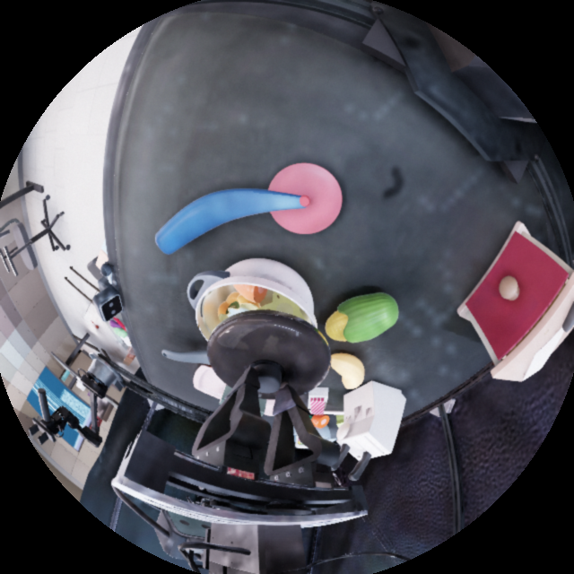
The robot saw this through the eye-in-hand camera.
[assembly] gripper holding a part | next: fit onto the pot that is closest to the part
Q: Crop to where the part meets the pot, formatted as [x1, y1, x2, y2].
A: [120, 210, 380, 470]
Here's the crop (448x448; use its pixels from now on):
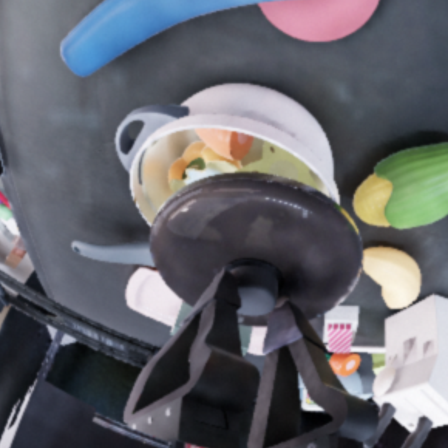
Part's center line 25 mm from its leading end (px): [250, 295]
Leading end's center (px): [255, 259]
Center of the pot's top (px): [229, 214]
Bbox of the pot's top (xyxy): [129, 125, 339, 272]
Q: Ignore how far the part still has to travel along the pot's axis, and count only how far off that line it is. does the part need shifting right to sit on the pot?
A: no
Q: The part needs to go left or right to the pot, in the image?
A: Left
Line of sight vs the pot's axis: 52.0 degrees
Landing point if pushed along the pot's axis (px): [259, 237]
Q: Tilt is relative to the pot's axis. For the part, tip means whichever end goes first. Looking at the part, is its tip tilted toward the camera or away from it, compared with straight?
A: away
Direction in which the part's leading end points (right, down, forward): [0.03, -0.45, 0.89]
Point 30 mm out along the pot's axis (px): [215, 260]
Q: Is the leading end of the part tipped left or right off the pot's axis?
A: Left
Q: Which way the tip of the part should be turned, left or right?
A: It should be turned to the right.
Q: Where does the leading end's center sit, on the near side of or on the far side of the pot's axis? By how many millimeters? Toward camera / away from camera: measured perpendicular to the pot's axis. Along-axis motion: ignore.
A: Far side, 13 mm
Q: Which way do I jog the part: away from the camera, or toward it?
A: toward
